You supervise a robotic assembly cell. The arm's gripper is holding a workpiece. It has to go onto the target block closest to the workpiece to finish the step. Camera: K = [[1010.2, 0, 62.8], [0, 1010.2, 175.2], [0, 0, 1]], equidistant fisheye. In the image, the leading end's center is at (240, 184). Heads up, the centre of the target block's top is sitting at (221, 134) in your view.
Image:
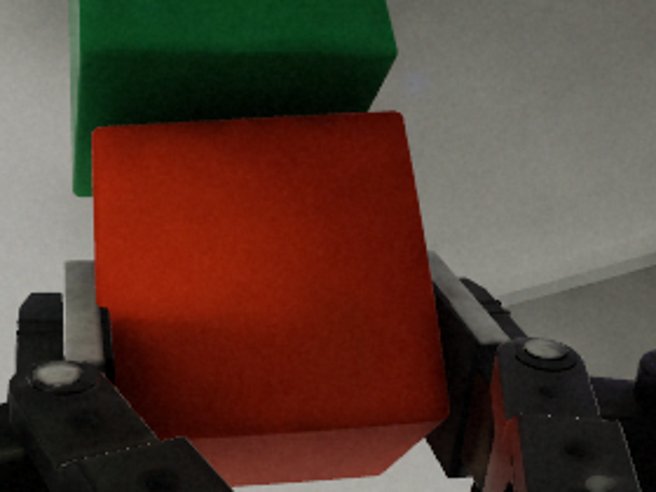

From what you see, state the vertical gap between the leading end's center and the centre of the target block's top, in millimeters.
4.6

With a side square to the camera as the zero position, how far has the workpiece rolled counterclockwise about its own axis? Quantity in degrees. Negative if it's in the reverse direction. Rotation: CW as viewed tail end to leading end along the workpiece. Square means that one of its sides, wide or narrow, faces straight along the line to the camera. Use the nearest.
-5.7

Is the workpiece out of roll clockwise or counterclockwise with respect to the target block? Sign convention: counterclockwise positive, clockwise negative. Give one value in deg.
6.8

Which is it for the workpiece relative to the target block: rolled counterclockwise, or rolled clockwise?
Counterclockwise

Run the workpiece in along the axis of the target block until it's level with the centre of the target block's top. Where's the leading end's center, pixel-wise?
(238, 161)

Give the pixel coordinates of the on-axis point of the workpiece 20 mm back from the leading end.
(250, 290)

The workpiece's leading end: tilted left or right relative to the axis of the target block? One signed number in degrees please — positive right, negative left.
0.4

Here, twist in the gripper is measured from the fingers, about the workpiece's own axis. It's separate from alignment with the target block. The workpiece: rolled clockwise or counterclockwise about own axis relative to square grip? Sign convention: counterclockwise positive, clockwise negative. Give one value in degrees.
4.7

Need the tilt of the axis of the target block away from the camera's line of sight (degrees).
60.6

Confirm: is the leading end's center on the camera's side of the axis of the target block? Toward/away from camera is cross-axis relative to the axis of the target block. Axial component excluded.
No

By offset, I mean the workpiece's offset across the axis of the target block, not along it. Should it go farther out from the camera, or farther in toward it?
Farther in toward the camera, 10.3 mm.

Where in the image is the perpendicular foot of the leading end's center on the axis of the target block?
(223, 158)

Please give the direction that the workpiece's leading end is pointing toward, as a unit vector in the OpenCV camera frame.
[-0.01, -0.89, 0.45]
